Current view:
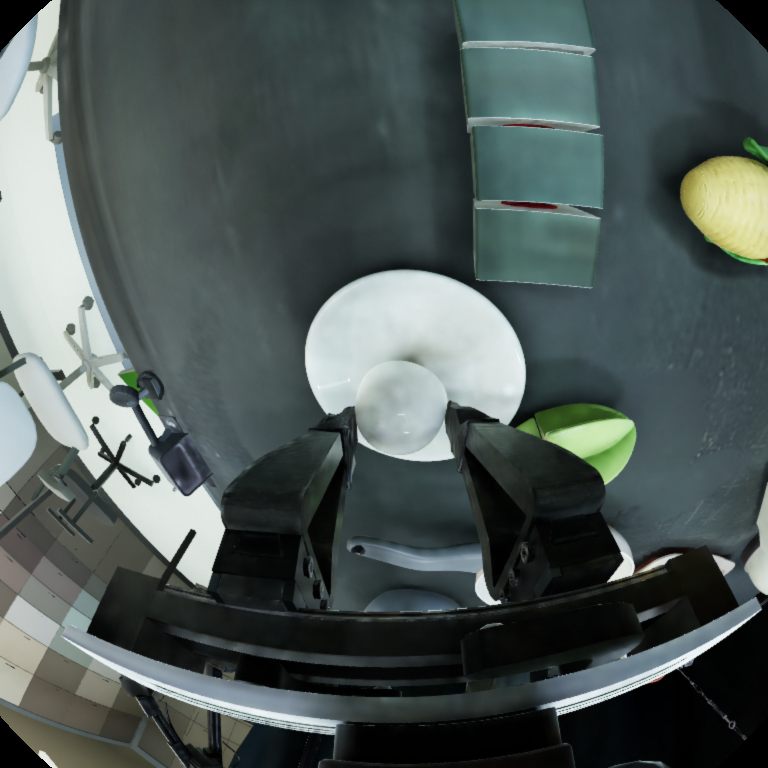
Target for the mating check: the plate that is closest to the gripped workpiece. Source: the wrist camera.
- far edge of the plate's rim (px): (389, 449)
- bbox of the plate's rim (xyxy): [313, 285, 511, 454]
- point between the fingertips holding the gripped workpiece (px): (401, 410)
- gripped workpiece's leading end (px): (403, 398)

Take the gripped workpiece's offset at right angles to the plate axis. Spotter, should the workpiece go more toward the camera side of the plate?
Yes
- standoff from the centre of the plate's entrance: 7.5 mm
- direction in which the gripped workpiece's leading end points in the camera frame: [0.22, -0.56, 0.80]
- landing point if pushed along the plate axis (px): (406, 388)
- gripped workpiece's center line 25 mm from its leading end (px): (390, 437)
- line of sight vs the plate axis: 35°

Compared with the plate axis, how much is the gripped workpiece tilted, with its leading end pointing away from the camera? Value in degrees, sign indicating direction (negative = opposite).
0
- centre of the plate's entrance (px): (409, 382)
